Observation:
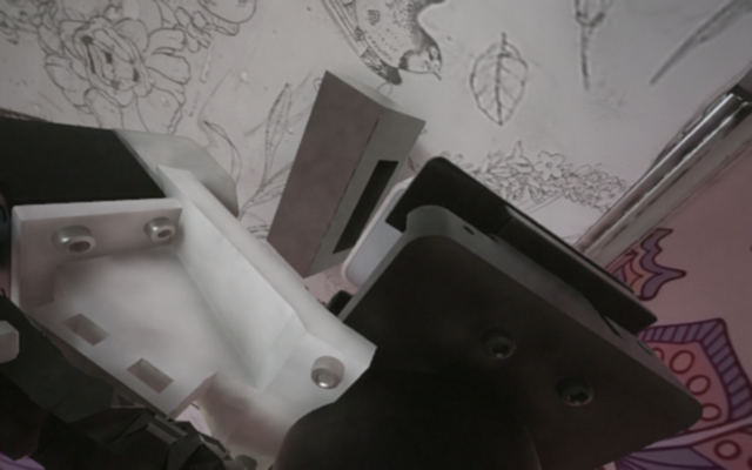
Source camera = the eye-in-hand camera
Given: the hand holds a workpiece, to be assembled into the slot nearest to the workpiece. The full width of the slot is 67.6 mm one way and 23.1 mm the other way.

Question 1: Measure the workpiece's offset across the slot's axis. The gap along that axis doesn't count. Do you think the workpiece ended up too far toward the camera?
Yes

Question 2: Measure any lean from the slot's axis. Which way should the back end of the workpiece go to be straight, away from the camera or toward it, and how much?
Toward the camera, 13.1 degrees.
